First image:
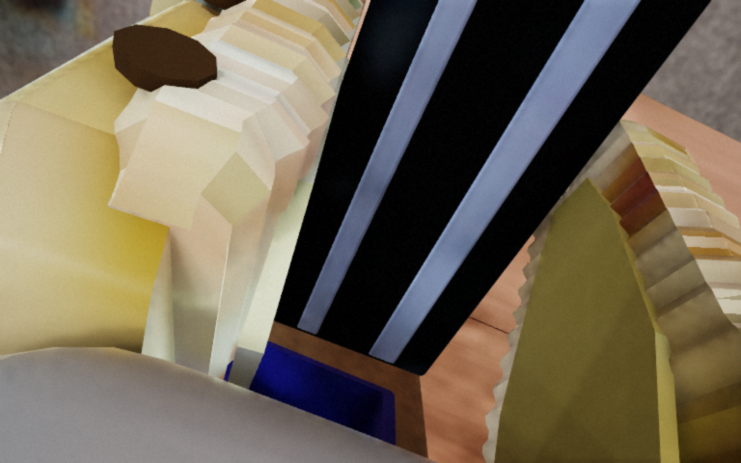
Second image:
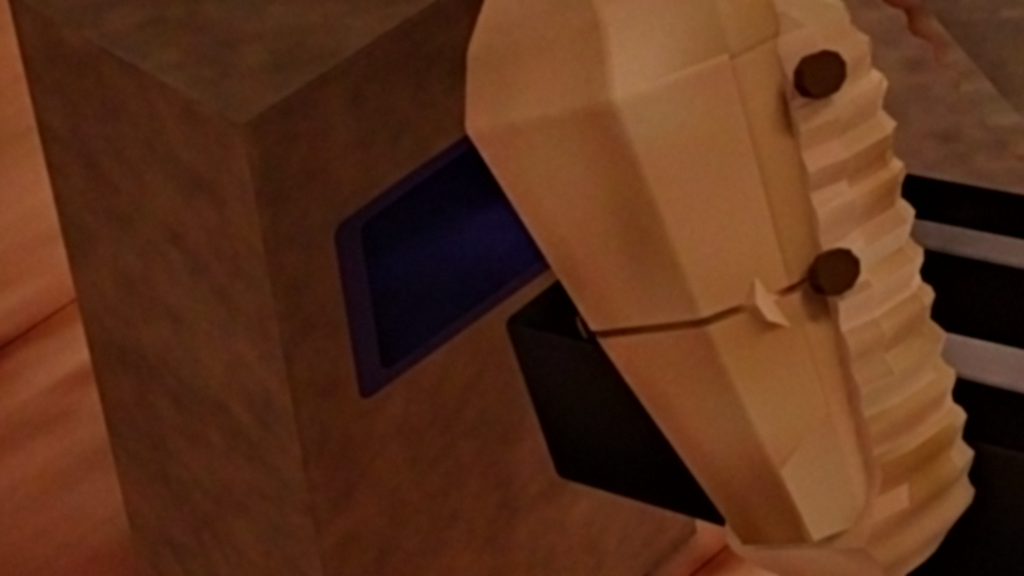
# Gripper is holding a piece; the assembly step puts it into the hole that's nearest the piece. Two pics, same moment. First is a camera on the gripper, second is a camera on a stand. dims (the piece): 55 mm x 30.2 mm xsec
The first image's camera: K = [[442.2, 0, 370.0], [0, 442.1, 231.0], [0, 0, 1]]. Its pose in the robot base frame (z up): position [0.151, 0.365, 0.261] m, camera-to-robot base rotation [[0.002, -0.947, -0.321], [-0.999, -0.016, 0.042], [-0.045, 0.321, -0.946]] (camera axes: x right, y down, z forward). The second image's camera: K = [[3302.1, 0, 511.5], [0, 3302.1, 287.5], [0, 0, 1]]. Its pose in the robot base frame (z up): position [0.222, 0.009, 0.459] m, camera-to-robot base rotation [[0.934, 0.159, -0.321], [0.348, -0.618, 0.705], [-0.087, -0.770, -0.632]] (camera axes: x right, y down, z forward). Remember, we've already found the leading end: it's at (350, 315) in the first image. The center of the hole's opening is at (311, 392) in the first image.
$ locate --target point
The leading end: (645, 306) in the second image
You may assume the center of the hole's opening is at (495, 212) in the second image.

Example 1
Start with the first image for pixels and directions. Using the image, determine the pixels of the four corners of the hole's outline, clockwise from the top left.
(250, 338), (382, 392), (381, 454), (222, 392)

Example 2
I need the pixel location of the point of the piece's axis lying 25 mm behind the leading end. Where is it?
(378, 263)

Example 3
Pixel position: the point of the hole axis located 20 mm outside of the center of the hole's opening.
(333, 349)

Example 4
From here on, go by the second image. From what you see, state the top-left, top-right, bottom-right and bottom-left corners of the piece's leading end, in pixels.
(497, 319), (734, 137), (782, 294), (554, 480)

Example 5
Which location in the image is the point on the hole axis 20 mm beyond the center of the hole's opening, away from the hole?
(584, 261)

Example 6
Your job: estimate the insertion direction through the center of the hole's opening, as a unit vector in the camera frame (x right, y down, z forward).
[-0.71, -0.40, 0.58]

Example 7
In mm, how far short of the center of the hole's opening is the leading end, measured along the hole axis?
33.4 mm

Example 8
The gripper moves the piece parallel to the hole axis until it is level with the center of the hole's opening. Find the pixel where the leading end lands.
(494, 223)

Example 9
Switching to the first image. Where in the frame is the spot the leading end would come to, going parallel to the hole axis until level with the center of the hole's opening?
(313, 389)

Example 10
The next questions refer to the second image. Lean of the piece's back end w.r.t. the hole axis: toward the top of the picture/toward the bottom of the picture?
Up

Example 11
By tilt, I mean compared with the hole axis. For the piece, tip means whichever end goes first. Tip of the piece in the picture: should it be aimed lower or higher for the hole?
higher

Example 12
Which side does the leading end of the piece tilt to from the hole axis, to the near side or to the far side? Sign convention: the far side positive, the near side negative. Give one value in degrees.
11

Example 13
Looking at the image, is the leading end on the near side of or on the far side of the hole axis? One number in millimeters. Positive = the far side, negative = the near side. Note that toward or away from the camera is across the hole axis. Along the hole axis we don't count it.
1.2

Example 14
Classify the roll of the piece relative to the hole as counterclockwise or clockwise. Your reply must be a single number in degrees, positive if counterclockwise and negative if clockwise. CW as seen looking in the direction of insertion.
1

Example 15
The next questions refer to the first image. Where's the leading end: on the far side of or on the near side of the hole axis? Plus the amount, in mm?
1.9 mm to the far side

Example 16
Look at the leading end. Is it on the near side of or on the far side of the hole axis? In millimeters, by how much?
1.9 mm to the far side
